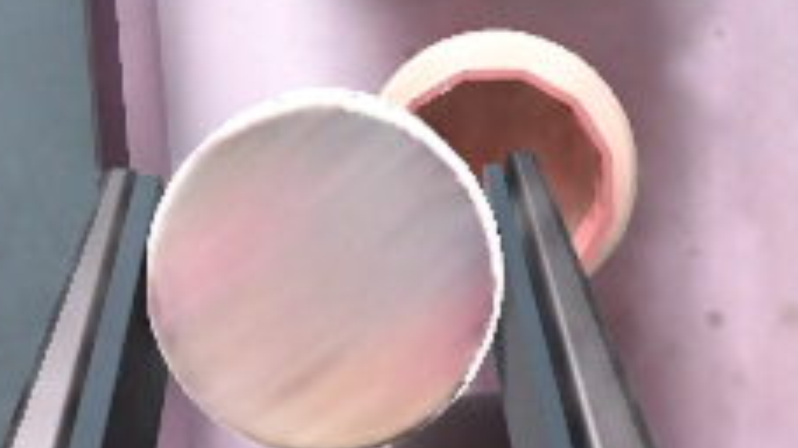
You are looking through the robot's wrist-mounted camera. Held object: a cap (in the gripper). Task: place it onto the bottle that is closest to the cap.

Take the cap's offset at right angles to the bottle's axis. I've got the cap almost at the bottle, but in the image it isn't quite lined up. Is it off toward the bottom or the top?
bottom
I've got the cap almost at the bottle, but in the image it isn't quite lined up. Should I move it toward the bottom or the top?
top
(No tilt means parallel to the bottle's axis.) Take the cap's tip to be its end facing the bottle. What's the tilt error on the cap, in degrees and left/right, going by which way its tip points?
9.0° left
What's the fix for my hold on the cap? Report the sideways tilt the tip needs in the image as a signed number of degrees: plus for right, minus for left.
9.0°
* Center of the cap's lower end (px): (326, 243)
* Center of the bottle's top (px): (495, 184)
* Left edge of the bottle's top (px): (379, 182)
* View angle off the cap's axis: 11.3 degrees
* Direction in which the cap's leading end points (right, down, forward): [0.00, 0.05, 1.00]
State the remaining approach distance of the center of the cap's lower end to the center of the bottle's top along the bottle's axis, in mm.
Hard to tell from nearly end-on: roughly 14 to 30 mm. A side view would help.
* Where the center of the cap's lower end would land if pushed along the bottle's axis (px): (349, 219)
